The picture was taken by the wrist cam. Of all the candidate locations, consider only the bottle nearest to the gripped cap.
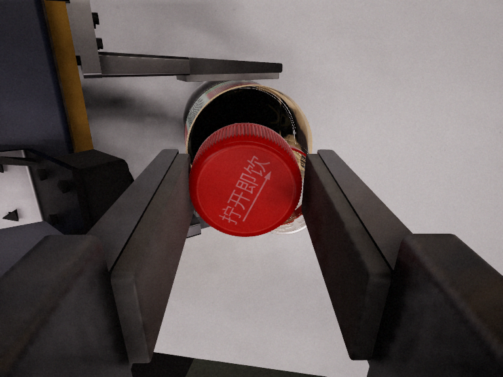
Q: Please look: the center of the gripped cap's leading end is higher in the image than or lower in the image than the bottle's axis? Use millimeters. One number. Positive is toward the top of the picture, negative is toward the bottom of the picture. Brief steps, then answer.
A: Leading end at (245, 173), bottle at (289, 201)
Gap along the axis ≈ 2.8 mm
Pushed straight on, it lands at (243, 169)
Its miss has a component of 35.2 px toward the top of the picture
Scale that way ≈ 3.0 px/mm
Offset = 35.2 / 3.0 = 11.7 mm
Final answer: 11.7
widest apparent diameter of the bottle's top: 78 px
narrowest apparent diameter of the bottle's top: 67 px
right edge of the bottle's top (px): (326, 198)
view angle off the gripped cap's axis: 23°
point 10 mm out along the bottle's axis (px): (300, 215)
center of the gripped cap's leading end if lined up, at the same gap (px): (292, 205)
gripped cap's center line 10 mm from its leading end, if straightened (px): (252, 185)
